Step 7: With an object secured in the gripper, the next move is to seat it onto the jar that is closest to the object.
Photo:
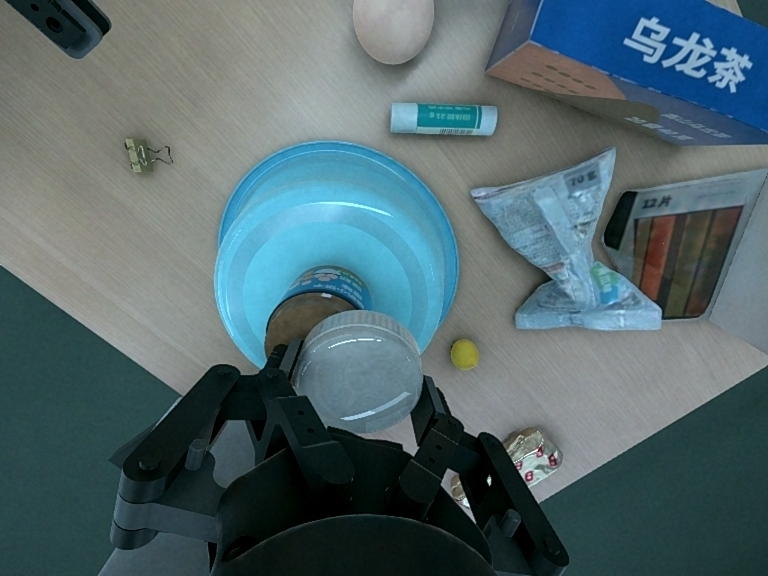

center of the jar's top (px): (315, 350)
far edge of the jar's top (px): (308, 391)
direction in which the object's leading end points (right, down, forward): [-0.02, -0.42, 0.91]
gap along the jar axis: 8.9 mm
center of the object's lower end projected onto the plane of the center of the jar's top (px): (361, 353)
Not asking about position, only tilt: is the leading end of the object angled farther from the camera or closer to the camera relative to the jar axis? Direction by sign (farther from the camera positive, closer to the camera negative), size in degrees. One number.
-2
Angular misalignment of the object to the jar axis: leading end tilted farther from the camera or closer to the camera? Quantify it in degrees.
2 deg closer
